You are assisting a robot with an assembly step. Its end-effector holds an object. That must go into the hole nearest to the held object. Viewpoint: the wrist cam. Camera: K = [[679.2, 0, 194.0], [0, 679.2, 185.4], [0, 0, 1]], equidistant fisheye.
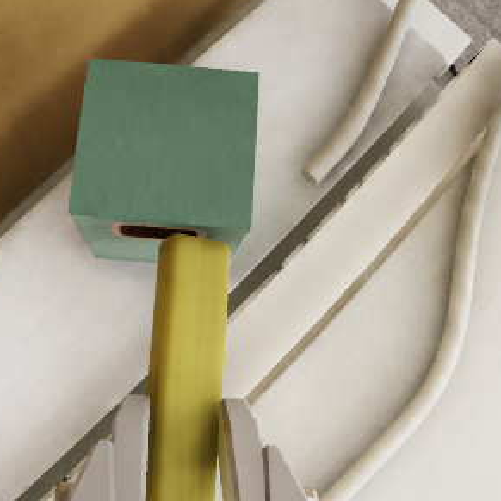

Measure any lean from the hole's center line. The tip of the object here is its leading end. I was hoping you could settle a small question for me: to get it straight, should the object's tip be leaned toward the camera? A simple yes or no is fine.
Yes
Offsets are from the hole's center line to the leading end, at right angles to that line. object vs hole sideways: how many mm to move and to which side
10.8 mm, left
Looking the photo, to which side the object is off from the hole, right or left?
Right
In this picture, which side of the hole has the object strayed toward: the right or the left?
It has strayed toward the right.
